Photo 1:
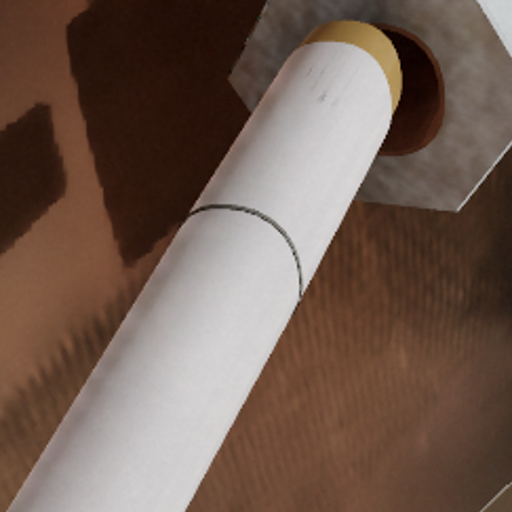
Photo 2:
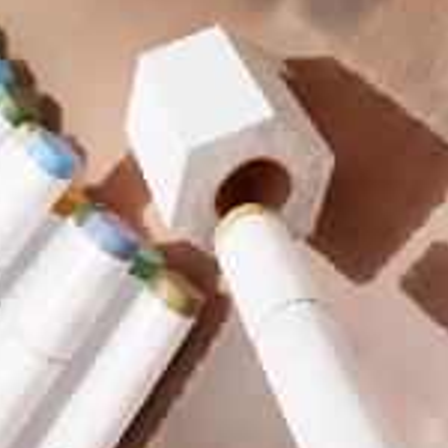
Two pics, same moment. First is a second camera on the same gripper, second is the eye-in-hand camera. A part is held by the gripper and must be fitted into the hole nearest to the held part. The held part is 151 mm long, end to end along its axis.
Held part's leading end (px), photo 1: (352, 70)
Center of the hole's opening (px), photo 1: (377, 91)
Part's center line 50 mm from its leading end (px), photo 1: (189, 351)
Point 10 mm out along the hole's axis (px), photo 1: (349, 142)
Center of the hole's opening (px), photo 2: (253, 193)
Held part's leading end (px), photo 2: (243, 229)
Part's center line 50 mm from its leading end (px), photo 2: (316, 378)
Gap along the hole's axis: 5.0 mm
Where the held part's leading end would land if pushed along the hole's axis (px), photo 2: (237, 216)
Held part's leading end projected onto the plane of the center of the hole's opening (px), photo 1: (366, 45)
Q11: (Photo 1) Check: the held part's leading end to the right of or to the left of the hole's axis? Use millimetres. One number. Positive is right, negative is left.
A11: -3.9
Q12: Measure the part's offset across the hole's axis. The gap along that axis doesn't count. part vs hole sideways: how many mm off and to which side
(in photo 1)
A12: 3.9 mm, left
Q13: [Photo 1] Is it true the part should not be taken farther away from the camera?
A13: No
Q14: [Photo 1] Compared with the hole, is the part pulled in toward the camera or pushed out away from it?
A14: Pulled in
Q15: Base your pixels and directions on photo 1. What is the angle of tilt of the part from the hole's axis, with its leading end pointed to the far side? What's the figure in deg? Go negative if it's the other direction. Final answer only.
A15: 1
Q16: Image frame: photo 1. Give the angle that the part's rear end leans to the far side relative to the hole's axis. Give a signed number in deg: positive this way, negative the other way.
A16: -1
